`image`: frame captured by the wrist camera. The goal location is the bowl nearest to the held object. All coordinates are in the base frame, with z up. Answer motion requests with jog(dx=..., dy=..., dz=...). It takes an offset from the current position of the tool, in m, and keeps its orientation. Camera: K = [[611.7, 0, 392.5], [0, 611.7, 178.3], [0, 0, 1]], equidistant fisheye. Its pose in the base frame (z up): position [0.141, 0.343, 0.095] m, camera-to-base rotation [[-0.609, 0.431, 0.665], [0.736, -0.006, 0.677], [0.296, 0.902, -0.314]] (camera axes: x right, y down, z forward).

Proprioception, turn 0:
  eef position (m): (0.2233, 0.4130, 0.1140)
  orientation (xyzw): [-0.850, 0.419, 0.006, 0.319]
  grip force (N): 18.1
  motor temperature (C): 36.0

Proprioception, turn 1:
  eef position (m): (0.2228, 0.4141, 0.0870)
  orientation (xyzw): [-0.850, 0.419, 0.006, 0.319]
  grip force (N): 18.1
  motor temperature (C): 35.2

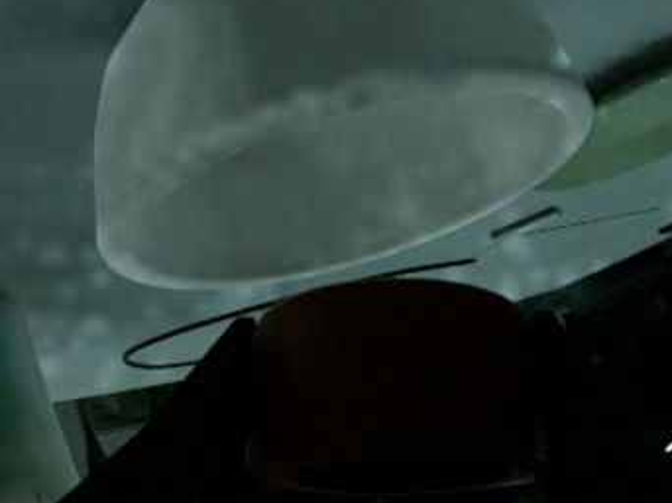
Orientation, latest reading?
[-0.850, 0.419, 0.006, 0.319]
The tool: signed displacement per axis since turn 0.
(-0.0005, 0.0011, -0.0270)
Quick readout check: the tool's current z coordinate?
0.0870
